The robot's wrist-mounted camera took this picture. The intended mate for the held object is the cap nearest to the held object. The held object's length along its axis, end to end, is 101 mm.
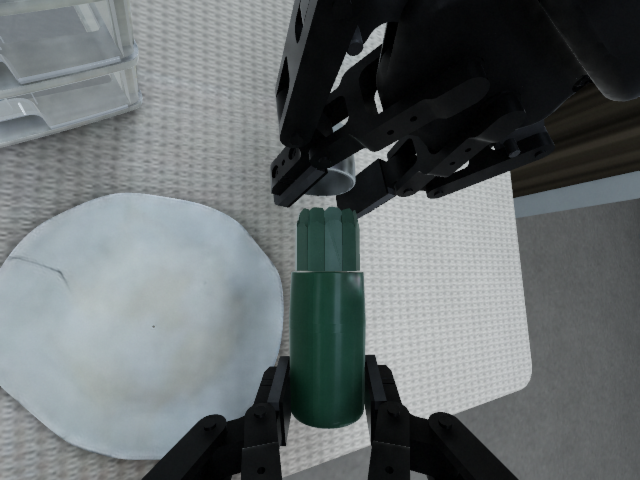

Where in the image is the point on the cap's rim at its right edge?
[351, 184]

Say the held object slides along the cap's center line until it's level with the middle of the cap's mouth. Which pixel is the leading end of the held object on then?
[327, 176]

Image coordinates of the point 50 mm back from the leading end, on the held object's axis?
[327, 308]

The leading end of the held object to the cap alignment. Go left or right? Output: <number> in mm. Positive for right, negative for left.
-3.7

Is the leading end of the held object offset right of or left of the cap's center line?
right

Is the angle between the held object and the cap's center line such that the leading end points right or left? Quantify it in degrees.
left, 0.7 degrees

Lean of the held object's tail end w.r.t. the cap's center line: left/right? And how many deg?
right, 0.7 degrees

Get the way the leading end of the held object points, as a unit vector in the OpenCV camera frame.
[0.00, -1.00, 0.08]

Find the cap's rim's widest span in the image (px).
61 px

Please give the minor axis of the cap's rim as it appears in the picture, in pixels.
25 px

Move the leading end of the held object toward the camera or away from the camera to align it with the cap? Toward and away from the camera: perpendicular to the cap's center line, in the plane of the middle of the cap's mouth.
away

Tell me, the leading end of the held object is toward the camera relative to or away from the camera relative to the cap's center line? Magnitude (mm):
toward, 9.1 mm

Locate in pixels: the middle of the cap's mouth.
[320, 183]

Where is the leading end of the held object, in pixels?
[327, 211]

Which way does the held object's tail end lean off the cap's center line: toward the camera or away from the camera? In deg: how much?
away, 9.6 degrees

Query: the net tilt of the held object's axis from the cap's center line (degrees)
9.6 degrees
